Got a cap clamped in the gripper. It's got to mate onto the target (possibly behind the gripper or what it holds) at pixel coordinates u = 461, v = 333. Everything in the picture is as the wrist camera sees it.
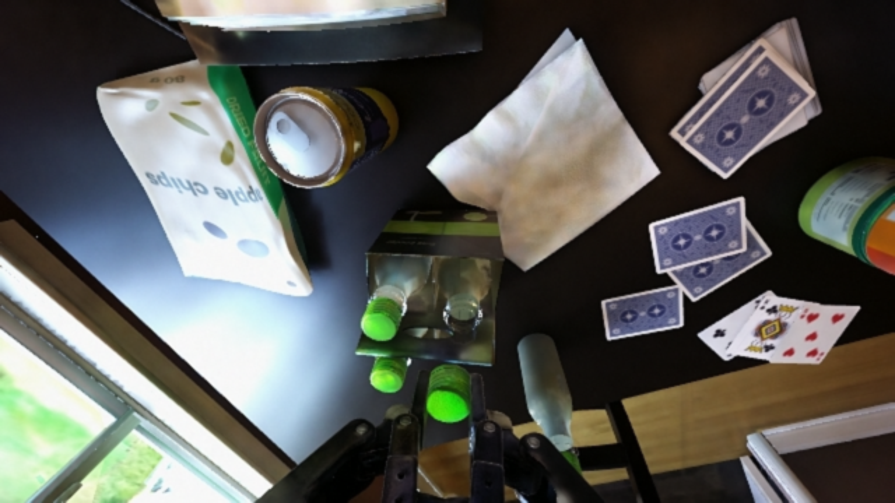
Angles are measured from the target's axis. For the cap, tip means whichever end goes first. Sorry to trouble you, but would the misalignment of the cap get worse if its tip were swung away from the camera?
Yes

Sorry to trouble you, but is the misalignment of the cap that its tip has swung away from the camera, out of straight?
Yes

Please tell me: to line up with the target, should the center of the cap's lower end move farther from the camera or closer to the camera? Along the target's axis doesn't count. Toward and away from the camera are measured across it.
closer

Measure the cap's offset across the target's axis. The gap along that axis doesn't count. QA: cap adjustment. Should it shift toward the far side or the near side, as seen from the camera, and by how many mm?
Near side, 3 mm

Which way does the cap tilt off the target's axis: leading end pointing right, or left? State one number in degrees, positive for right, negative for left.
-1
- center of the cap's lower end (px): (449, 382)
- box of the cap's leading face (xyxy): [427, 363, 471, 399]
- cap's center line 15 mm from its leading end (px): (448, 401)
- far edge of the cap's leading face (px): (448, 399)
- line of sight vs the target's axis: 41 deg
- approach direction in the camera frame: [0.07, -0.45, 0.89]
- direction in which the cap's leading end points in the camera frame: [0.04, -0.33, 0.94]
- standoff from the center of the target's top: 39 mm
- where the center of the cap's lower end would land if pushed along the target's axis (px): (453, 336)
